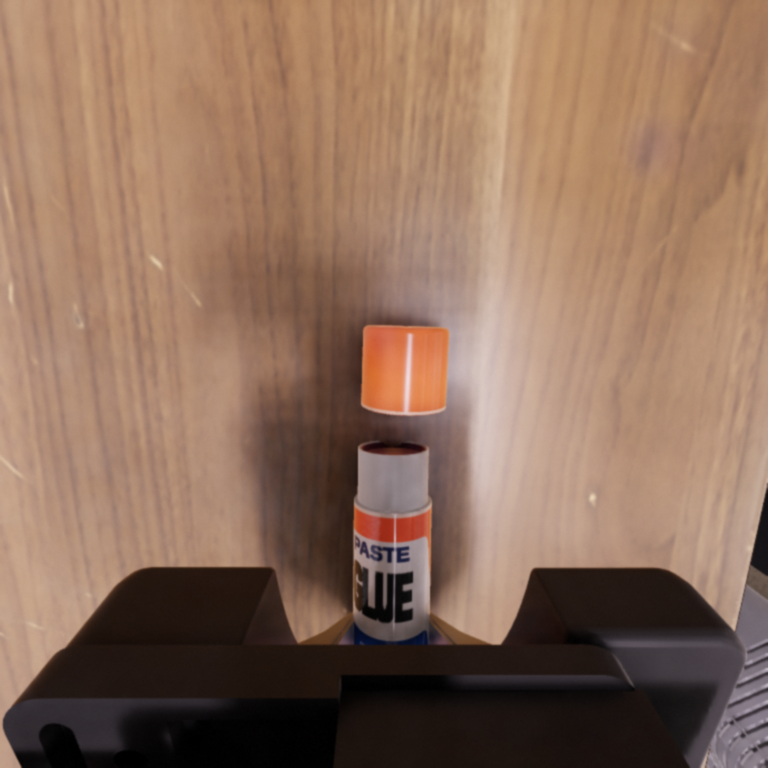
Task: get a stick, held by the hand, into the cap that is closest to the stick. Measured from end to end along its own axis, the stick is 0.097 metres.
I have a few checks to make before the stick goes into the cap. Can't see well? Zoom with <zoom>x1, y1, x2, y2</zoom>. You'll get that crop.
<zoom>190, 260, 600, 670</zoom>
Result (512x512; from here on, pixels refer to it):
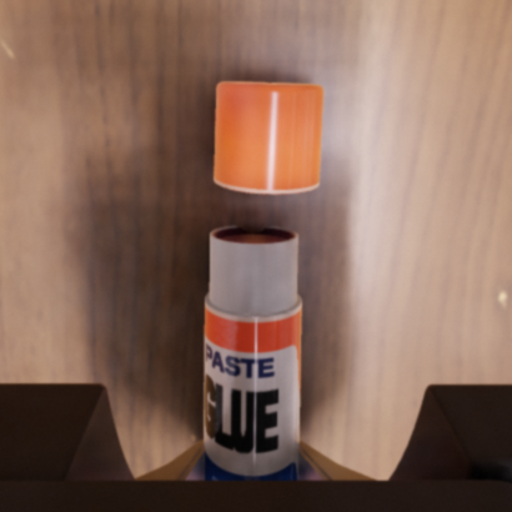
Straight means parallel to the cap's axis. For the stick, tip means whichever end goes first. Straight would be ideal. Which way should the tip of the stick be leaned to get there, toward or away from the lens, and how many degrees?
Toward the lens, 6°
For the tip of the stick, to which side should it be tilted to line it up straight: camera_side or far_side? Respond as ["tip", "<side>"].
["tip", "camera_side"]
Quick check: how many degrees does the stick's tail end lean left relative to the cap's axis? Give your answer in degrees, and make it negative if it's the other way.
-1
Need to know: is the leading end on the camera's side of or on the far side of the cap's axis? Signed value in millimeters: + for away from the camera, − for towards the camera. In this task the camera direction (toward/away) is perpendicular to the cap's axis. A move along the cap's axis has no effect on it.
3.8
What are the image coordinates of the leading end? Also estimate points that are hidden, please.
(253, 233)
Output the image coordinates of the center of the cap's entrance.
(266, 181)
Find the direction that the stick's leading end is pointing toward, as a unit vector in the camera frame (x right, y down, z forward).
[0.01, -1.00, -0.06]
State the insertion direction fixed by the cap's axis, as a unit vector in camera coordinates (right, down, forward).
[0.03, -0.99, -0.17]
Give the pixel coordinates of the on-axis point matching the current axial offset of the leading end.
(264, 238)
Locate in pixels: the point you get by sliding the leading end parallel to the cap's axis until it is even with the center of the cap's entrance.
(255, 177)
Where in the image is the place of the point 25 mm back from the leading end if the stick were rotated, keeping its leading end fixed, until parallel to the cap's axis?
(250, 317)
